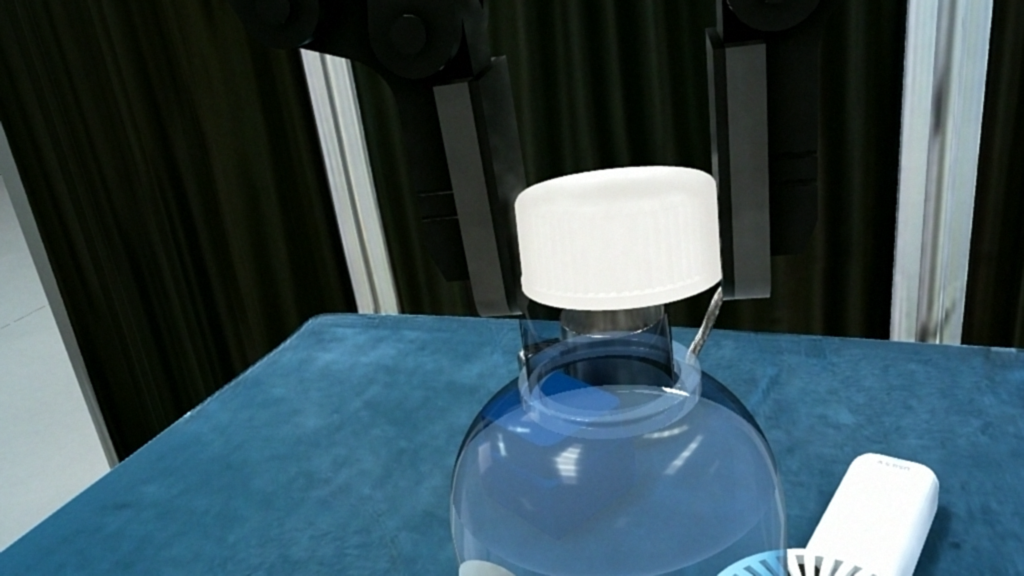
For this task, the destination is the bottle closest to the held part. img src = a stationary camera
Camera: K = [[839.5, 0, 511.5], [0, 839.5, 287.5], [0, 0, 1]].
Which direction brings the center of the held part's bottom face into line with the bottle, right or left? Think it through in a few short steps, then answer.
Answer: Lower end at [621, 276], bottle at [608, 371]
Gap along the axis ≈ 19.5 mm
Pushed straight on, it lands at [630, 382]
Its miss has a component of 21.1 px right
Scale that way ≈ 5.88 px/mm
Offset = 21.1 / 5.88 = 3.6 mm
Answer: Left

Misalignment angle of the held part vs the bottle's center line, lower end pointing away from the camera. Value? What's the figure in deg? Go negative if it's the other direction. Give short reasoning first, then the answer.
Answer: If it were straight, the held part would be seen about 67° from end-on
It's seen about 73° from end-on
Its back end leans 73 - 67 = 6° away from the camera, so its lower end points toward the camera
Answer: -6

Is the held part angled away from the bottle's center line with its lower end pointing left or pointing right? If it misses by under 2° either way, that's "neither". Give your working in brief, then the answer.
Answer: Lower end at [621, 276]
10 mm back along its center line: [616, 215]
If it were straight, that would be at [616, 217]
The difference has a component of 0.0 px left
At about 6.48 px/mm, that's 0.0 / 6.48 = 0.0 mm
Its back end leans asin(0.0 / 10) = 0° that way
Answer: neither

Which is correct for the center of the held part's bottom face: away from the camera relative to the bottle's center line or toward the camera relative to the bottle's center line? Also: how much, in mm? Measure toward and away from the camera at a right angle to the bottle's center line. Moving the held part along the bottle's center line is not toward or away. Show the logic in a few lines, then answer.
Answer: Lower end at [621, 276], bottle at [608, 371]
Gap along the axis ≈ 19.5 mm
Pushed straight on, it lands at [630, 382]
Its miss has a component of 13.1 px toward the camera
Scale that way ≈ 2.9 px/mm
Offset = 13.1 / 2.9 = 4.5 mm
Answer: Toward, 4.5 mm
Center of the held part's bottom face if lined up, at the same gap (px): [598, 268]
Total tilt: 6°
